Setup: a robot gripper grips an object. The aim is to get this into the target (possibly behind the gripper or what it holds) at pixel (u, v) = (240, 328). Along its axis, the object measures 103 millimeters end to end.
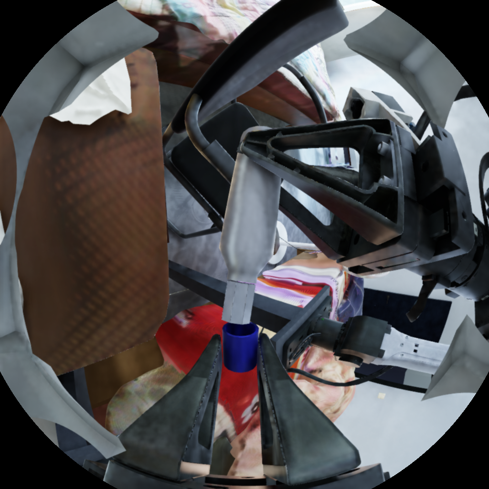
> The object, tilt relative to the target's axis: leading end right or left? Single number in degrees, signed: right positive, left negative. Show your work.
Leading end at [235, 320]
50 mm back along its center line: [251, 217]
If it were straight, that would be at [236, 210]
The difference has a component of 15.3 px right
At about 2.18 px/mm, that's 15.3 / 2.18 = 7.0 mm
Its back end leans asin(7.0 / 50) = 8° that way, so its leading end points left
So: -8

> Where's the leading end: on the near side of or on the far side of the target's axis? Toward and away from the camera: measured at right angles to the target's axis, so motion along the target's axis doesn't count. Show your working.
Leading end at [235, 320], target at [240, 328]
Gap along the axis ≈ 5.8 mm
Pushed straight in, it lands at [235, 331]
Its miss has a component of 2.8 px to the near side
Scale that way ≈ 0.97 px/mm
Offset = 2.8 / 0.97 = 2.9 mm
So: Near side

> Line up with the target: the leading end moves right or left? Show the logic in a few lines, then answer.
Leading end at [235, 320], target at [240, 328]
Gap along the axis ≈ 5.8 mm
Pushed straight in, it lands at [235, 331]
Its miss has a component of 5.4 px left
Scale that way ≈ 2.07 px/mm
Offset = 5.4 / 2.07 = 2.6 mm
So: Right

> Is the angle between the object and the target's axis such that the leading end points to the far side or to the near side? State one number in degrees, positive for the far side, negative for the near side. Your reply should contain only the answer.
-13
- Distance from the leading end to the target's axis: 3.9 mm
